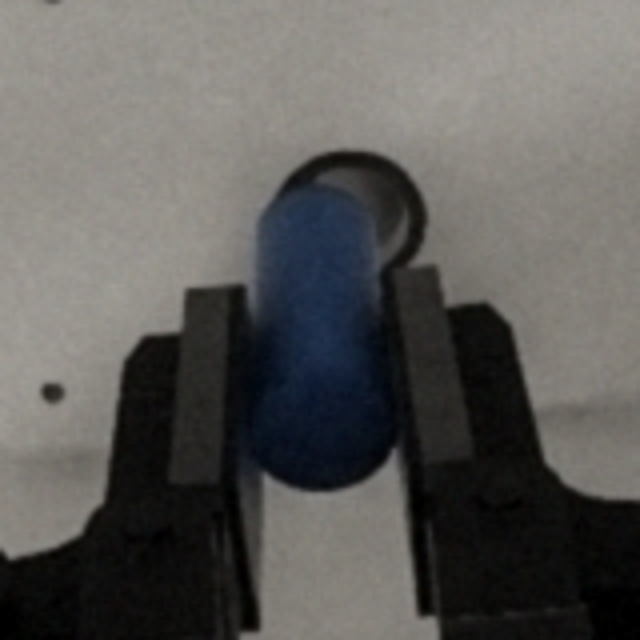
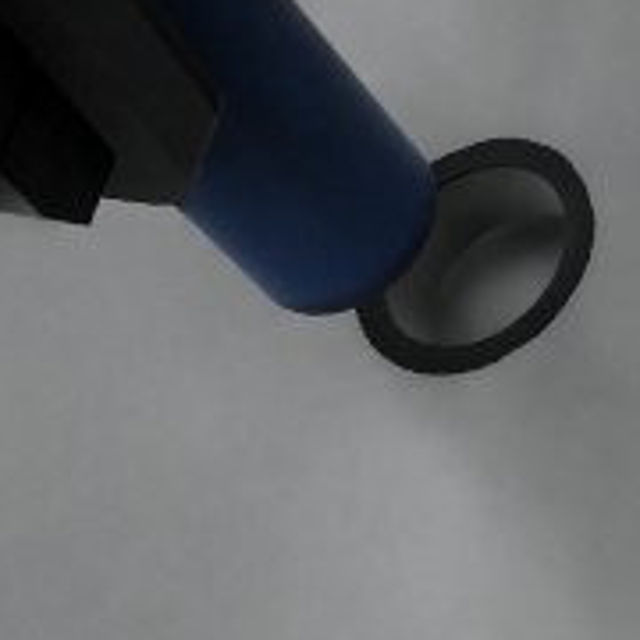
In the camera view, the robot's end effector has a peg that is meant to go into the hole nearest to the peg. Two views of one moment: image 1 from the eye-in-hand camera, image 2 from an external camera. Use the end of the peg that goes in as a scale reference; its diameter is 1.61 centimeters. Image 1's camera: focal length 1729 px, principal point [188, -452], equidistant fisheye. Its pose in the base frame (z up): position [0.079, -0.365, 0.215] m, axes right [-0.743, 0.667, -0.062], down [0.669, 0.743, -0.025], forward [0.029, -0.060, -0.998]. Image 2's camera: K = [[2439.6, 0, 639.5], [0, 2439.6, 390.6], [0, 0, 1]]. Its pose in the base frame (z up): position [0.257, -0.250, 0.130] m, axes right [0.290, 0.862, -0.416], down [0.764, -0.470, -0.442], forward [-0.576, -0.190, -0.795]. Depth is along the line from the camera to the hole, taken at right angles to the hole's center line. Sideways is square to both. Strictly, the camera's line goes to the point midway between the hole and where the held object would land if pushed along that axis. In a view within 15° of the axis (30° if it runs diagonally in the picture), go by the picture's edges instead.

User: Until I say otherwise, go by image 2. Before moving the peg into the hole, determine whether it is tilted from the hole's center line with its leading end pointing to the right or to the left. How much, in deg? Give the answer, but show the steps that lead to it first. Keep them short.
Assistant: Leading end at [345, 225]
10 mm back along its center line: [282, 157]
If it were straight, that would be at [275, 157]
The difference has a component of 5.9 px to the right
At about 13.72 px/mm, that's 5.9 / 13.72 = 0.4 mm
Its back end leans asin(0.4 / 10) = 2° that way, so its leading end points to the left
So: Left, 2 degrees

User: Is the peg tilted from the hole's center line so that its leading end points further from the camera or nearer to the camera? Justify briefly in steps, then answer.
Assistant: If it were straight, the peg would be seen about 45° from end-on
It's seen about 42° from end-on
Its back end leans 45 - 42 = 3° nearer to the camera, so its leading end points further from the camera
So: Further

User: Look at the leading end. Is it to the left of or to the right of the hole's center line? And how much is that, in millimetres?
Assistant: Left, 5.5 mm
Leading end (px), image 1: [315, 237]
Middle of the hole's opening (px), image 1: [349, 222]
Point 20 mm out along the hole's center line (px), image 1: [353, 277]
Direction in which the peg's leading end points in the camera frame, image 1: [0.05, -0.04, 1.00]
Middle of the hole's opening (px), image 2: [472, 253]
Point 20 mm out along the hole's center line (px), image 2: [344, 121]
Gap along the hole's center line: 12.3 mm
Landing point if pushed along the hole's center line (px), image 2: [423, 301]
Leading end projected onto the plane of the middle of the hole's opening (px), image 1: [314, 205]
